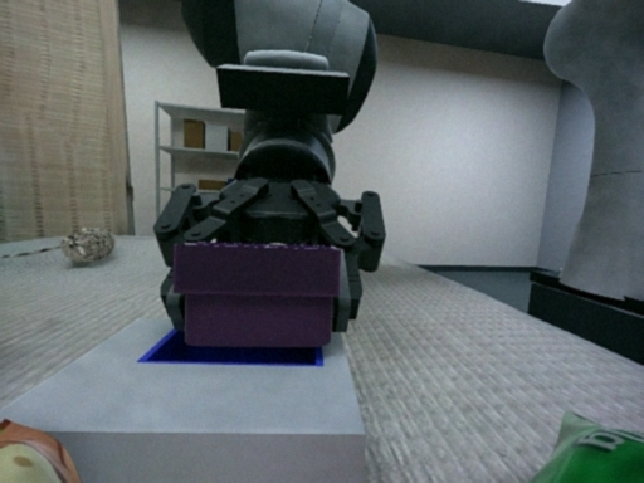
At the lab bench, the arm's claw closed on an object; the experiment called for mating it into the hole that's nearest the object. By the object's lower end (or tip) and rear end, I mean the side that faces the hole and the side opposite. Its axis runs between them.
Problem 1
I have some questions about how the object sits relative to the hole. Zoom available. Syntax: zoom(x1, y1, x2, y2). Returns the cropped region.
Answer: zoom(90, 40, 450, 400)
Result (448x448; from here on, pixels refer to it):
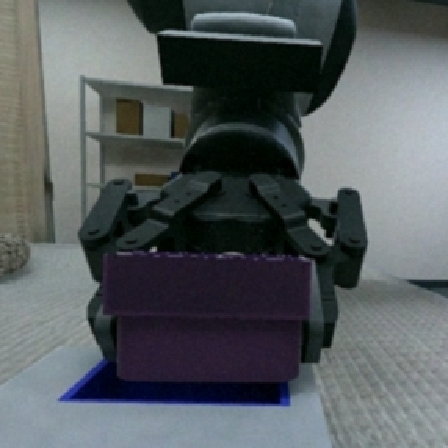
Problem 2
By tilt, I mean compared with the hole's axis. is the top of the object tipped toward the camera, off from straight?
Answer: no
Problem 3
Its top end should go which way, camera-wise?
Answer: Toward the camera.
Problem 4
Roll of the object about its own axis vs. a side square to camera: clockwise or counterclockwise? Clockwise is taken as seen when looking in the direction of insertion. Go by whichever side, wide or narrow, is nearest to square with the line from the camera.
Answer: clockwise
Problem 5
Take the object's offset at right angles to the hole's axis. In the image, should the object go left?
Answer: Yes
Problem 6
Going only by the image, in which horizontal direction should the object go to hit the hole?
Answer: Leftward
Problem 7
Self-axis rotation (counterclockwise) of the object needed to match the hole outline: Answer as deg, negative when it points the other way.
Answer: -1
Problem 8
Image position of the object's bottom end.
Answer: (213, 366)
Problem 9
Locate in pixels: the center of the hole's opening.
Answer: (188, 376)
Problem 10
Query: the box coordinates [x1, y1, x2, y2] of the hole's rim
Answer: [68, 354, 281, 403]
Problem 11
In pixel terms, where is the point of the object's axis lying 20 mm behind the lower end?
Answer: (214, 309)
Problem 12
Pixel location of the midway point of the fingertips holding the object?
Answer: (213, 343)
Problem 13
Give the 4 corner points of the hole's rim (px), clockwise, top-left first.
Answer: (68, 399), (115, 354), (278, 359), (281, 403)
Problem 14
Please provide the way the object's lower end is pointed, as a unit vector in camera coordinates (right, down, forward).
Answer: [-0.03, 1.00, 0.02]
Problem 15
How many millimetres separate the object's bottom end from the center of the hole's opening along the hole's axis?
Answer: 4.1 mm
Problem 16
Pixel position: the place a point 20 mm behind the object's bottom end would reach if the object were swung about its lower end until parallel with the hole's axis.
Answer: (214, 311)
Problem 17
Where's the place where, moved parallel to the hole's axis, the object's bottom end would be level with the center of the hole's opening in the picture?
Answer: (212, 377)
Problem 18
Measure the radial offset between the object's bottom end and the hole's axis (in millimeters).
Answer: 8.5
